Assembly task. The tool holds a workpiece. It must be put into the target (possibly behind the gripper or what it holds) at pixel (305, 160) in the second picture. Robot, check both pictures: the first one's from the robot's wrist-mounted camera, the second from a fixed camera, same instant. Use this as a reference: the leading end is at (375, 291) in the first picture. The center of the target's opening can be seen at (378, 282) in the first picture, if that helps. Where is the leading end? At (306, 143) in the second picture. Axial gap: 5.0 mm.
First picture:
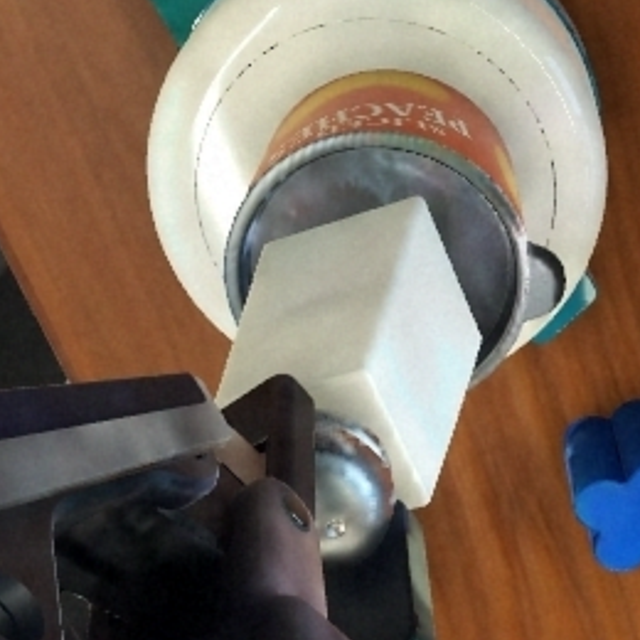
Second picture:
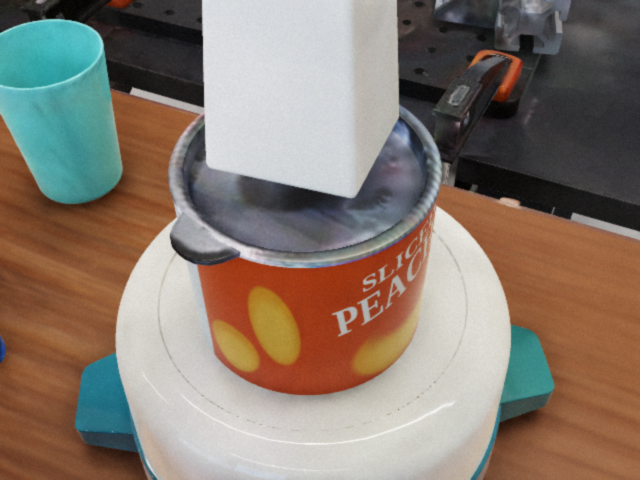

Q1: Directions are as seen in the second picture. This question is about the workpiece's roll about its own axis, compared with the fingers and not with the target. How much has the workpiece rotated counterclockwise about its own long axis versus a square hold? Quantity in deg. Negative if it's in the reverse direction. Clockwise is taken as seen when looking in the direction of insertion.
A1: -13.7
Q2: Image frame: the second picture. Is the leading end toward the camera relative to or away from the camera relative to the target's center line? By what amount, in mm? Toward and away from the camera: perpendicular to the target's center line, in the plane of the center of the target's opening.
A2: Away, 0.3 mm
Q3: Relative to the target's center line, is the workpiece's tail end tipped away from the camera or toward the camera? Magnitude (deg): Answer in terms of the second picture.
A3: Away, 6.8 deg
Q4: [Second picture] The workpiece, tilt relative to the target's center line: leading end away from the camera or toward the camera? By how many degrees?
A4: Toward, 6.8 deg
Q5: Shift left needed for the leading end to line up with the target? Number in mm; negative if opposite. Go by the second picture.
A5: 0.4
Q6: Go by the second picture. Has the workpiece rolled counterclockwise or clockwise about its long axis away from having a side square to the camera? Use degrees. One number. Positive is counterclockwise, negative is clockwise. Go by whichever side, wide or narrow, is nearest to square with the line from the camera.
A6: -21.5
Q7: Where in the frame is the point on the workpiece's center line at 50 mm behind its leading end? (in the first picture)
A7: (334, 431)
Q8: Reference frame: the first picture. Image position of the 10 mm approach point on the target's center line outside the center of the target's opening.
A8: (376, 302)
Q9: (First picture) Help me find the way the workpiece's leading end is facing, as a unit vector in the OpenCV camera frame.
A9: [0.07, -0.53, 0.85]
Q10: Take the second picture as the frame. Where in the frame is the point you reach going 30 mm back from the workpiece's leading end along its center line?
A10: (304, 20)
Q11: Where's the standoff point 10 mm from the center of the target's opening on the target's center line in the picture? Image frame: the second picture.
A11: (304, 126)
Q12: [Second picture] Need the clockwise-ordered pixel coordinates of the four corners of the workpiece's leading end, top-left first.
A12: (266, 94), (400, 118), (355, 202), (204, 169)
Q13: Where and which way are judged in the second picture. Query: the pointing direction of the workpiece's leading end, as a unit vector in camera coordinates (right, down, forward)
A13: [0.01, 0.76, 0.65]
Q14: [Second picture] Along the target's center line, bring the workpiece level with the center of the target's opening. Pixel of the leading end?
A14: (307, 159)
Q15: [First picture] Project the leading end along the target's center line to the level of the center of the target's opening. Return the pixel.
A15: (376, 282)
